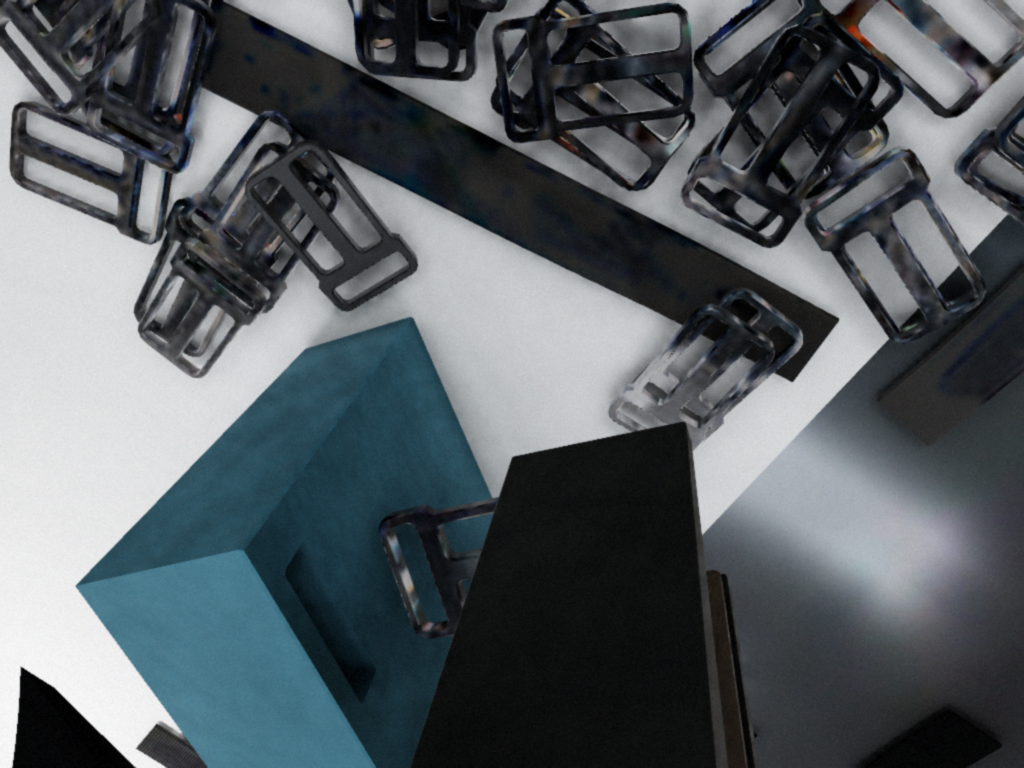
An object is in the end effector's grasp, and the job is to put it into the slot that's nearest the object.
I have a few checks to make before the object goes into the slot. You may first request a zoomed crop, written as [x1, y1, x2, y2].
[190, 358, 600, 768]
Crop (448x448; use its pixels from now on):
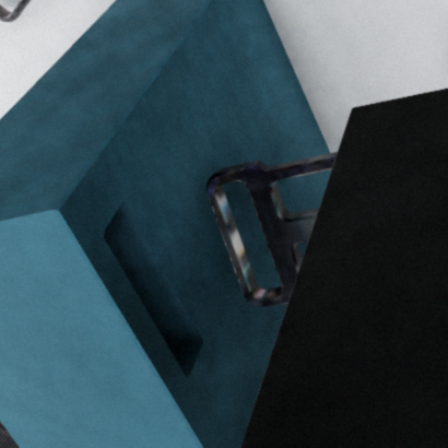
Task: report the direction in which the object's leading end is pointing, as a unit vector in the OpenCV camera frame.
[-0.92, 0.25, 0.29]
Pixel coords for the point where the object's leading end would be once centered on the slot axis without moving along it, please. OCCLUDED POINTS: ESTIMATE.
(194, 284)
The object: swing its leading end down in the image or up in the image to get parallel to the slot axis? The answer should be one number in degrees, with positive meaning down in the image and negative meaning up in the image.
0
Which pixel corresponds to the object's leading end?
(227, 241)
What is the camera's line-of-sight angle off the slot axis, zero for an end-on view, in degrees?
57
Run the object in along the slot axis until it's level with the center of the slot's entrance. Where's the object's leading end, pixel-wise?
(191, 248)
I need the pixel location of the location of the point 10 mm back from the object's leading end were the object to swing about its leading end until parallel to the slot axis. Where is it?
(287, 229)
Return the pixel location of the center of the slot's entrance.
(156, 291)
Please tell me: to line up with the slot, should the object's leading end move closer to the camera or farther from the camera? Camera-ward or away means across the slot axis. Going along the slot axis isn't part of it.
closer
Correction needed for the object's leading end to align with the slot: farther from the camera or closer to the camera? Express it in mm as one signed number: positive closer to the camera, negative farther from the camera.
10.9
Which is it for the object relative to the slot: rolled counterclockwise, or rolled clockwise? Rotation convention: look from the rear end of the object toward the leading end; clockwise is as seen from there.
clockwise
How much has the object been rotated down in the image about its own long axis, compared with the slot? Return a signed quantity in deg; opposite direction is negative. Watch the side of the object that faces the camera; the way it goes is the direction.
-14
